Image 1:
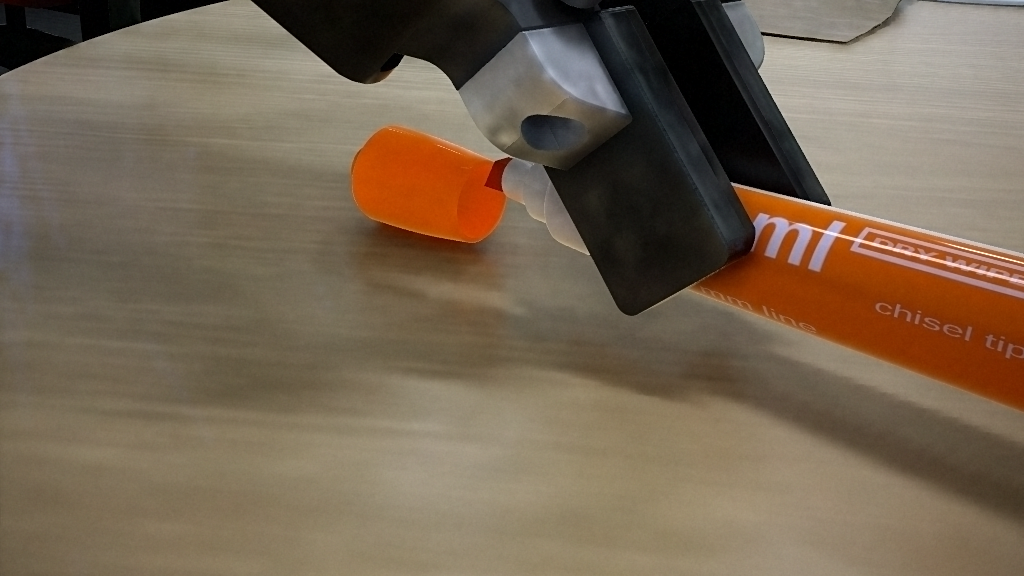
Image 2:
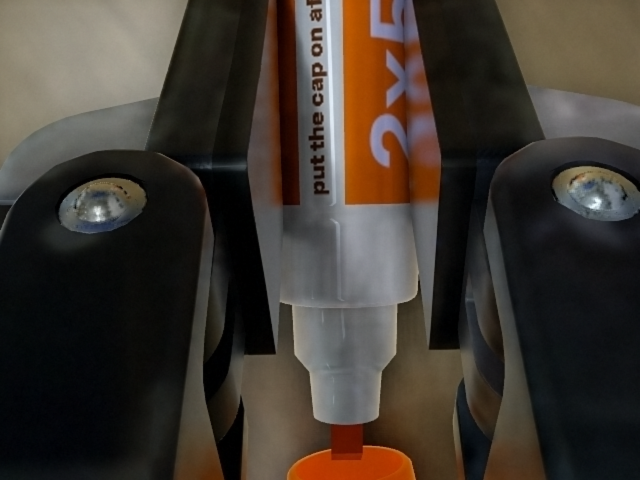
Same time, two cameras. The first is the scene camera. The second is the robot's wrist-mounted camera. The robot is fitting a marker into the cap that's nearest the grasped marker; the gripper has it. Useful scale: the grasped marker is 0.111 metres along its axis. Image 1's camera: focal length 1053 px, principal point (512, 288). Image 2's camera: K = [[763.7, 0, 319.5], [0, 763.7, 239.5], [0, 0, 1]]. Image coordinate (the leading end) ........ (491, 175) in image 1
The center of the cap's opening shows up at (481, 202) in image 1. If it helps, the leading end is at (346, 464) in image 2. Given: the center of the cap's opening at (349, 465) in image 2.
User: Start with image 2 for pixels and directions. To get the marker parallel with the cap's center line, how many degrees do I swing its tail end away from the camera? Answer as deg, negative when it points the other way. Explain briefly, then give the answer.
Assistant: If it were straight, the marker would be seen about 71° from end-on
It's seen about 70° from end-on
Its tail end leans 71 - 70 = 1° towards the camera, so its leading end points away from the camera
Answer: 1
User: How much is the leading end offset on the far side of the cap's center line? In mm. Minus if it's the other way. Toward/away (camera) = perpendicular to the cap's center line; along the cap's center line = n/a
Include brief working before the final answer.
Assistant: Image 2: leading end at (346, 464), cap at (349, 465)
Image 1: leading end at (491, 175), cap at (481, 202)
Let g be the gap along the axis, d the offset away from image 2's camera, and s the offset to the right in image 2
s ≈ -0.3 mm
In image 2 it looks 0.1 mm out along the axis: 0.95 g + 0.33 d = 0.1
In image 1 it looks -4.9 mm across the axis (down is positive): 0.9 d + 0.43 s = -4.9
Solving: g = 1.9 mm, d = -5.3 mm
Answer: -5.3
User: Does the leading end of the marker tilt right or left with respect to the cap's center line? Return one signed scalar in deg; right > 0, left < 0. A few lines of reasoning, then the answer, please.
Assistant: Leading end at (346, 464)
50 mm back along its center line: (340, 14)
If it were straight, that would be at (301, 18)
The difference has a component of 39.6 px right
At about 9.14 px/mm, that's 39.6 / 9.14 = 4.3 mm
Its tail end leans asin(4.3 / 50) = 5° that way, so its leading end points left
Answer: -5
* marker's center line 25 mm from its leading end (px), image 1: (603, 210)
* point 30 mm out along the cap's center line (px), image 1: (624, 245)
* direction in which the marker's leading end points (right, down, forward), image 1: [-0.72, -0.29, 0.63]
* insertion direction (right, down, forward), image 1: [-0.78, -0.28, 0.56]
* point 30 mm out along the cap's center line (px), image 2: (323, 216)
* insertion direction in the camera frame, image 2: [0.10, 0.99, 0.04]
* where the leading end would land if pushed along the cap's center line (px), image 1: (482, 173)
